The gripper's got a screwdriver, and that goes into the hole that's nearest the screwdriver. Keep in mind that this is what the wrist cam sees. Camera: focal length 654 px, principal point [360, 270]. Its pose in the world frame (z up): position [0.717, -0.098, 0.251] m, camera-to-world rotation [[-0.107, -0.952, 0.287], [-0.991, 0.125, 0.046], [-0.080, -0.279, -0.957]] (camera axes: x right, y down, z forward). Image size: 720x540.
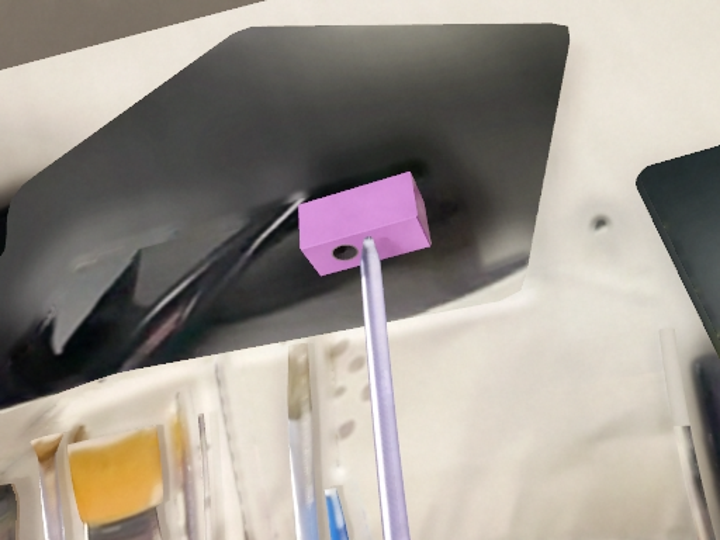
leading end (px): [368, 239]
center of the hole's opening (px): [344, 252]
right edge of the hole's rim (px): [356, 251]
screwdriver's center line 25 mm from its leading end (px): [375, 322]
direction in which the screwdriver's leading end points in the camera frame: [-0.07, -0.83, 0.55]
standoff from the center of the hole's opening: 4 mm
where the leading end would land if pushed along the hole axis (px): [367, 227]
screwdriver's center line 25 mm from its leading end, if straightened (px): [377, 322]
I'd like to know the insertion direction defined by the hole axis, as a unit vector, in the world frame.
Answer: [0.95, 0.00, -0.30]
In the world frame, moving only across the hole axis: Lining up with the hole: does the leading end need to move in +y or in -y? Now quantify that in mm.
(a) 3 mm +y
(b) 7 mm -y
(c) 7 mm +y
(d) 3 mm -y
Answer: c
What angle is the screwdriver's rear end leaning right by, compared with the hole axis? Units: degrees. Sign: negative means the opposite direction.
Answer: -1
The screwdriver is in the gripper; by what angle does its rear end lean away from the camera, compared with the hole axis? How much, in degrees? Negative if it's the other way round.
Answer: 1
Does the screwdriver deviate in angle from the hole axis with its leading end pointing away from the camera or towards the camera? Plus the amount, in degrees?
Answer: 1 degree towards
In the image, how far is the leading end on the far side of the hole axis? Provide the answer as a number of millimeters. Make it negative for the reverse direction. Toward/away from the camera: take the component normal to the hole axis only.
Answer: -11
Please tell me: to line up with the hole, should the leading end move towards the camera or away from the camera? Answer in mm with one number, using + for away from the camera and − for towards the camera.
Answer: 11
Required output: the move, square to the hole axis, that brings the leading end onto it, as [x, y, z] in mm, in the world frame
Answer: [-3.1, 7.2, -9.6]
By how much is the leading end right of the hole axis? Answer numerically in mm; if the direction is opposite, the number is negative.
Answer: 7
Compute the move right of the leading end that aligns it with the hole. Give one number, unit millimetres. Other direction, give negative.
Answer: -7
